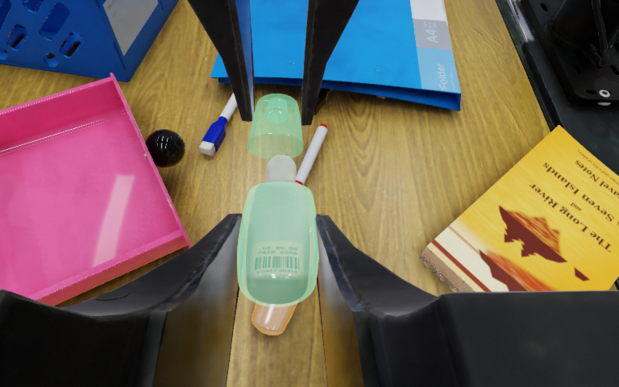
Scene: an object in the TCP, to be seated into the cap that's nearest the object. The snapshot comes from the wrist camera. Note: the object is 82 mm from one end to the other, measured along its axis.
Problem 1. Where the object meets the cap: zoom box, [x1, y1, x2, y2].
[220, 90, 340, 210]
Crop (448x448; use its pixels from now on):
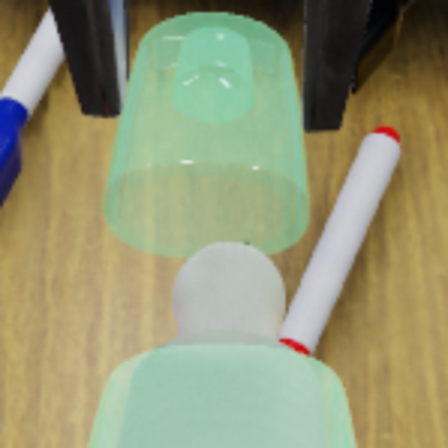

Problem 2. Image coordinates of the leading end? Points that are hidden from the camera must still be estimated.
[231, 243]

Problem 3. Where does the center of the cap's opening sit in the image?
[206, 213]

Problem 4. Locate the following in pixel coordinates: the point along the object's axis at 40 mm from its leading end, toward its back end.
[223, 440]

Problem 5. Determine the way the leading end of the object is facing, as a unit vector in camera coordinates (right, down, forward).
[-0.04, -0.57, 0.82]

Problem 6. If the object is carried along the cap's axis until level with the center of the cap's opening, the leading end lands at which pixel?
[231, 233]

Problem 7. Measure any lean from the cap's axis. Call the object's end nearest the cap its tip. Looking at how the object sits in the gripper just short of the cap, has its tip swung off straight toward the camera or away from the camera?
Its tip has swung 10° away from the camera.

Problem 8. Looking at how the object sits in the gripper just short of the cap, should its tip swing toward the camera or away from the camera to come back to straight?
Its tip should swing 10° toward the camera.

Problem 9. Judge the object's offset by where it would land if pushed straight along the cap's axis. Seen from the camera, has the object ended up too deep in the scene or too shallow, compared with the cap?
Too deep
